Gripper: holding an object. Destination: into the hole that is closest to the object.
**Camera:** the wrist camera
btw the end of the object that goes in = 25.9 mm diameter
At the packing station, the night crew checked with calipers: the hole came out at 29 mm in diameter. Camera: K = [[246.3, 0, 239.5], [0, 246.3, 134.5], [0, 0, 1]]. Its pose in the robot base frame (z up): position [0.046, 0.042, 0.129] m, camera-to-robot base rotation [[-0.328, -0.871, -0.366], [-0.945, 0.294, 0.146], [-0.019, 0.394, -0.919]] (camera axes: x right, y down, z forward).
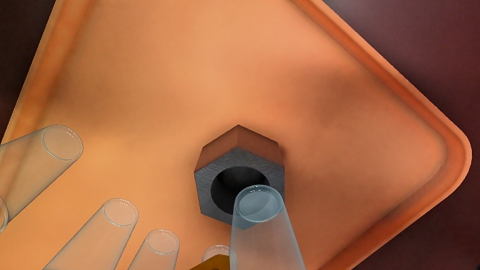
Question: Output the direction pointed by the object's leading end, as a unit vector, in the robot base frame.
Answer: [0.06, 0.01, -1.00]

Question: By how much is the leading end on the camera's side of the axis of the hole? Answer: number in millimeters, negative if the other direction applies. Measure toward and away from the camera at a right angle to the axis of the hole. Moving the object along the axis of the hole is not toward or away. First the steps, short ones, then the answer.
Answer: Leading end at (258, 204), hole at (240, 192)
Gap along the axis ≈ 2.3 mm
Pushed straight in, it lands at (258, 201)
Its miss has a component of 9.4 px farther from the camera
Scale that way ≈ 1.69 px/mm
Offset = 9.4 / 1.69 = 5.6 mm
=> -5.6

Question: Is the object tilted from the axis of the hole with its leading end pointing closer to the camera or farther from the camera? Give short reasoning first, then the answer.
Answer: Leading end at (258, 204)
30 mm back along its center line: (264, 260)
If it were straight, that would be at (262, 257)
The difference has a component of 3.1 px farther from the camera
At about 1.95 px/mm, that's 3.1 / 1.95 = 1.6 mm
Its tail end leans asin(1.6 / 30) = 3° that way, so its leading end points closer to the camera
=> Closer

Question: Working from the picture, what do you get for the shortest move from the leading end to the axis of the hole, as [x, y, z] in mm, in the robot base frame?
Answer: [7.8, 6.4, 0.0]

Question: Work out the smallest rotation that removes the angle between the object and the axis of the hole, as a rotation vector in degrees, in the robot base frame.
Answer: [0, 3, 0]

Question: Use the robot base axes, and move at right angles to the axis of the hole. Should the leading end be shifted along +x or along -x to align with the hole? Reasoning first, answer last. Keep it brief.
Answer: Move right ≈ -8.4 mm, along [-0.29, -0.96, 0.00]
Move farther from the camera ≈ -5.5 mm, along [-0.96, 0.29, 0.00]
x: -8.4 × -0.29 + -5.5 × -0.96 = 7.7 mm
=> +x

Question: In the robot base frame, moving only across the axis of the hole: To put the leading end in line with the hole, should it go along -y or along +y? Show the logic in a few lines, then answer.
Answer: Move right ≈ -8.4 mm, along [-0.29, -0.96, 0.00]
Move farther from the camera ≈ -5.5 mm, along [-0.96, 0.29, 0.00]
y: -8.4 × -0.96 + -5.5 × 0.29 = 6.5 mm
=> +y

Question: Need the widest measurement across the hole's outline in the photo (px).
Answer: 60 px

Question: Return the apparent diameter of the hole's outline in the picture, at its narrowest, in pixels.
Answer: 50 px

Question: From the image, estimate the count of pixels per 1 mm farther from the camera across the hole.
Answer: 1.7

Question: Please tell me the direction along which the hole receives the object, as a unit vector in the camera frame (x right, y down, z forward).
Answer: [0.02, -0.39, 0.92]

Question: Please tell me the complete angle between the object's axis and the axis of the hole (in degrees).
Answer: 3°
